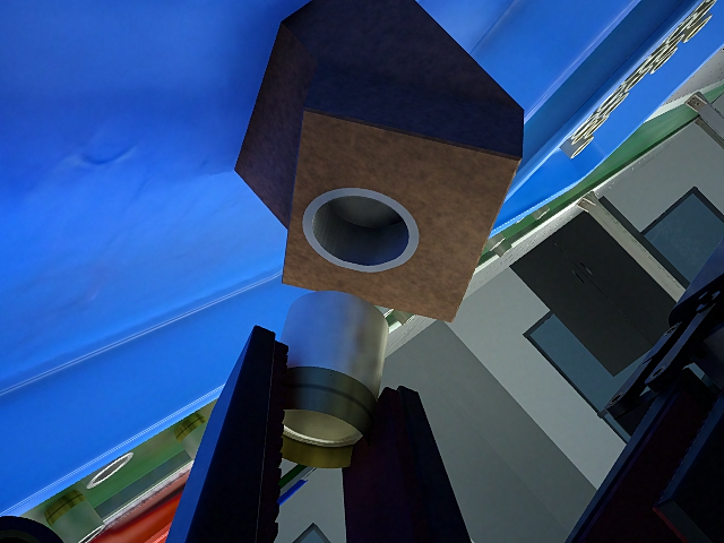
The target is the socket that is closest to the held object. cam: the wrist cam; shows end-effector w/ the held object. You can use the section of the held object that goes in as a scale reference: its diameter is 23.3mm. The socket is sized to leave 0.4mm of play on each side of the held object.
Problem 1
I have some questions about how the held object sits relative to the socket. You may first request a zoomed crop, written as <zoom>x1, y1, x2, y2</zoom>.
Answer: <zoom>160, 113, 590, 543</zoom>
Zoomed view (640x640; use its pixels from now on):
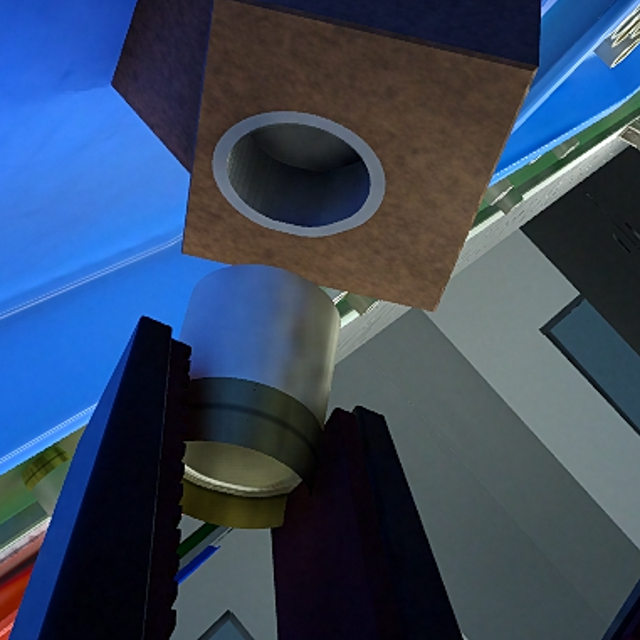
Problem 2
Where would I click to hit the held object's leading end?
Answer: [265, 312]
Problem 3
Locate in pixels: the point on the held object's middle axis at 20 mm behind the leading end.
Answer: [240, 424]
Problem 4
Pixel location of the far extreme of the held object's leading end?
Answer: [255, 355]
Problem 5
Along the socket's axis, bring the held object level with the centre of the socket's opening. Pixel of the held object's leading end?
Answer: [294, 189]
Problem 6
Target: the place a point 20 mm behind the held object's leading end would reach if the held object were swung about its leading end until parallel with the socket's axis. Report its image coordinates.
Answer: [239, 424]
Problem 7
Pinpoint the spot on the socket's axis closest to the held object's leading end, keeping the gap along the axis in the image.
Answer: [269, 301]
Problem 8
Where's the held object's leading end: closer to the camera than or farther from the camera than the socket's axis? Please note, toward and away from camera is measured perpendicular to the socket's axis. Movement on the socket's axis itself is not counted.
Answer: Farther
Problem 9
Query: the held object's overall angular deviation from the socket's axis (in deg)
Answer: 0
